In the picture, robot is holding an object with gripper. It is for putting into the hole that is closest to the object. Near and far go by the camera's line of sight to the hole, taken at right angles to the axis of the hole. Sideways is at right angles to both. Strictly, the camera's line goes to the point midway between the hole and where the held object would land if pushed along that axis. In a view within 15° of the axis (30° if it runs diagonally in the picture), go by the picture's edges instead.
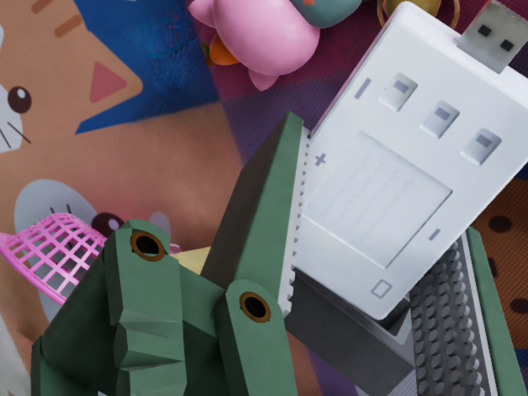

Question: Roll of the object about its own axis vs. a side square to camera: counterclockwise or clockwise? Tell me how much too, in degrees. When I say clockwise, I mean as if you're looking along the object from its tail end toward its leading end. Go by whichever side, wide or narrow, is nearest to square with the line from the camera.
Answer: 10 deg counterclockwise
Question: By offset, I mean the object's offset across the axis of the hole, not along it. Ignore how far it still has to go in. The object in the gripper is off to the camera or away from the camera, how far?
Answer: To the camera, 23.7 mm.
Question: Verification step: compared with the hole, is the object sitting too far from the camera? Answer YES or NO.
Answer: NO
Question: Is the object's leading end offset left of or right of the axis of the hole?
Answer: Left
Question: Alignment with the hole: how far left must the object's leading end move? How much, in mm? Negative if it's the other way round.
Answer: -8.8
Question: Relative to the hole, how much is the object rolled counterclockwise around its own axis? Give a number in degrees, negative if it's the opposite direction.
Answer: 9
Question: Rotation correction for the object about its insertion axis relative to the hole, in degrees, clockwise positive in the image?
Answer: +9
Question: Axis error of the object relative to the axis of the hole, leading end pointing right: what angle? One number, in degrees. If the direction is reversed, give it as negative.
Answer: -1
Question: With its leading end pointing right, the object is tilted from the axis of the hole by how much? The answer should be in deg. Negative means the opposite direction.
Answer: -1
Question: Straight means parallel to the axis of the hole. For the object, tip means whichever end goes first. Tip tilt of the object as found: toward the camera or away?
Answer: As found, the tip is tilted 2° toward the camera.
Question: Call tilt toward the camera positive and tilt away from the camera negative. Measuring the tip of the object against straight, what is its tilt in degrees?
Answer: +2°
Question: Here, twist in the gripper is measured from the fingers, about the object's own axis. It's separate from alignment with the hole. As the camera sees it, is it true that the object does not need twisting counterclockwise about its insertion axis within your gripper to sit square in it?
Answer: No
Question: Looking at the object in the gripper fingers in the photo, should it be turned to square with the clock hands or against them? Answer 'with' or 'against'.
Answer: against
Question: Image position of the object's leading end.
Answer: (319, 261)
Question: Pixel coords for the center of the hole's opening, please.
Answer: (345, 275)
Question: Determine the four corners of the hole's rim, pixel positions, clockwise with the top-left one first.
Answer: (300, 219), (412, 303), (395, 337), (276, 246)
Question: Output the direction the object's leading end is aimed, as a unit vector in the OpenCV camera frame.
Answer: [-0.47, 0.72, 0.51]
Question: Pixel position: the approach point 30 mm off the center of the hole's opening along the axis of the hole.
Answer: (396, 211)
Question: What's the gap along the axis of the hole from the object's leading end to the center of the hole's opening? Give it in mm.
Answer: 15.7 mm
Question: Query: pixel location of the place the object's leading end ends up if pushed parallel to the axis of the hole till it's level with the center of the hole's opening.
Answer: (293, 295)
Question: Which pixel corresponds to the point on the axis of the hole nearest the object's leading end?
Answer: (371, 243)
